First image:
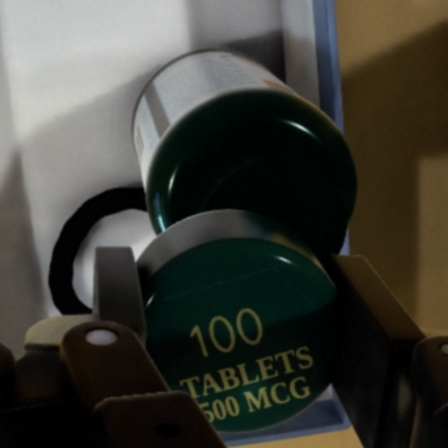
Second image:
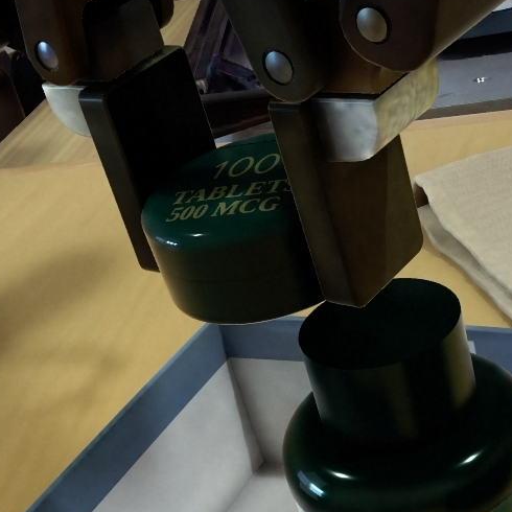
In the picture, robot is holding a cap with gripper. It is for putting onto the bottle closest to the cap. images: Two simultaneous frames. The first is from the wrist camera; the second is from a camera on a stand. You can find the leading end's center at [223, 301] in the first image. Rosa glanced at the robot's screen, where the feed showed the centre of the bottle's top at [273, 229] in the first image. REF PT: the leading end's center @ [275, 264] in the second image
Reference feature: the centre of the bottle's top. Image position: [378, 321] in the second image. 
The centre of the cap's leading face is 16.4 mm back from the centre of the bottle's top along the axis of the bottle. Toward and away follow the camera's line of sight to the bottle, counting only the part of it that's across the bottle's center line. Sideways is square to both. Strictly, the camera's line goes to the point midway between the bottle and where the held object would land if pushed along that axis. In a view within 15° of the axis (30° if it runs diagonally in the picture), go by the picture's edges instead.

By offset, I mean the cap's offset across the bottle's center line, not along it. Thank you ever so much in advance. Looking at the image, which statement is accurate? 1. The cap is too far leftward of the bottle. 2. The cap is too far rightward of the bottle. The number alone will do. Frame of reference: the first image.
1

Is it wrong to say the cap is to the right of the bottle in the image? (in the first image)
Yes

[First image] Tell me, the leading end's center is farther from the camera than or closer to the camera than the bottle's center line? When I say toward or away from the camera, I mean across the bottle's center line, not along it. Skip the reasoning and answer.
farther

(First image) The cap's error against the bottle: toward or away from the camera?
Away

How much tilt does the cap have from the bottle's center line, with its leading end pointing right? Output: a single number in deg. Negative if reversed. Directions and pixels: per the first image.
1

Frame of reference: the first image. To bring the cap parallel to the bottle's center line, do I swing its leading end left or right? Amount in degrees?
1° left

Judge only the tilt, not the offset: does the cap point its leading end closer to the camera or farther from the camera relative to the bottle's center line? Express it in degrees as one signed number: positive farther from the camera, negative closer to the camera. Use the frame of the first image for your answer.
-1
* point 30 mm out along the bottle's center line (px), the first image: [307, 284]
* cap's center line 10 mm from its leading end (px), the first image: [230, 324]
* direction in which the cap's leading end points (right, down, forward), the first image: [0.05, -0.34, 0.94]
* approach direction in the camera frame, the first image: [0.04, -0.31, 0.95]
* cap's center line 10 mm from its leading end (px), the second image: [259, 216]
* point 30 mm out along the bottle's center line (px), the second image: [343, 177]
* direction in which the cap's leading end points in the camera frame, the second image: [0.27, 0.81, 0.52]
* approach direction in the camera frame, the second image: [0.24, 0.82, 0.51]
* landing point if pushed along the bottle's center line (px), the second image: [296, 339]
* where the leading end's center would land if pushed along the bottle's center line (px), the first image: [212, 270]
